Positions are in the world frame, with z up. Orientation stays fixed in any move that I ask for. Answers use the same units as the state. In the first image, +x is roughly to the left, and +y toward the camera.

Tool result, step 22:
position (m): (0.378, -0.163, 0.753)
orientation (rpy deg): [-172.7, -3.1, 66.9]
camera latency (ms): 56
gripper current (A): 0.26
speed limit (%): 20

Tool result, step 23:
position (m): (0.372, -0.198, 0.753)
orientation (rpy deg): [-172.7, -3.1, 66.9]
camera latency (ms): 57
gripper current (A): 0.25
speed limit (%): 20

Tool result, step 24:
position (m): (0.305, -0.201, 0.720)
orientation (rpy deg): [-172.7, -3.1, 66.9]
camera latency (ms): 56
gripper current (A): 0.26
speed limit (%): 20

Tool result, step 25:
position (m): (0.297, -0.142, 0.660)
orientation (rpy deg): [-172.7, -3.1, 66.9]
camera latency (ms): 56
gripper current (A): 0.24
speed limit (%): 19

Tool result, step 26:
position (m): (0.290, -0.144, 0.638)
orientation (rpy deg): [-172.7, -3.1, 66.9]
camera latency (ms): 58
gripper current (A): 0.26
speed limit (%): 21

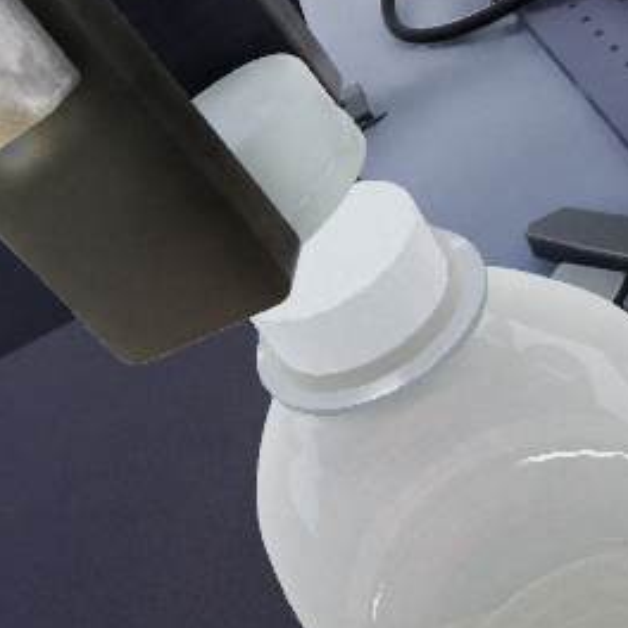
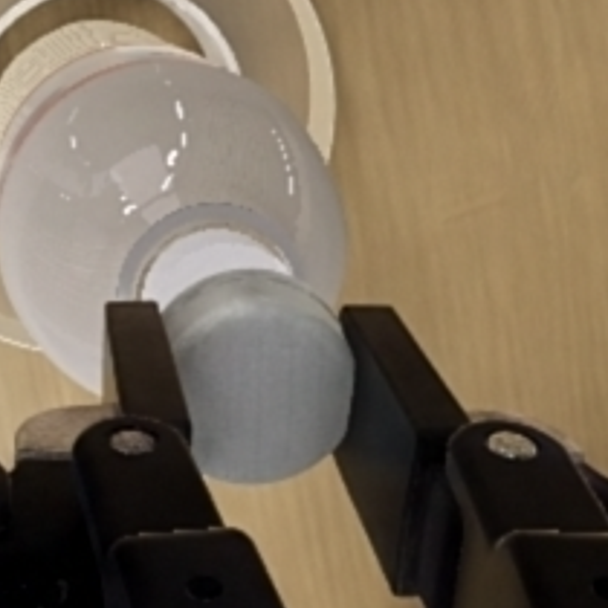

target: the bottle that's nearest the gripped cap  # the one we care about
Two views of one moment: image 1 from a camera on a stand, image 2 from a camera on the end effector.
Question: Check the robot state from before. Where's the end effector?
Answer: (0.290, -0.144, 0.638)

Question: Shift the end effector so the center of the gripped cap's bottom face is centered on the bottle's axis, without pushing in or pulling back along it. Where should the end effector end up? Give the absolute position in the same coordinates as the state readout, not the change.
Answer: (0.286, -0.144, 0.638)

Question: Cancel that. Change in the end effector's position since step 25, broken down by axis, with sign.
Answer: (-0.007, -0.002, -0.022)
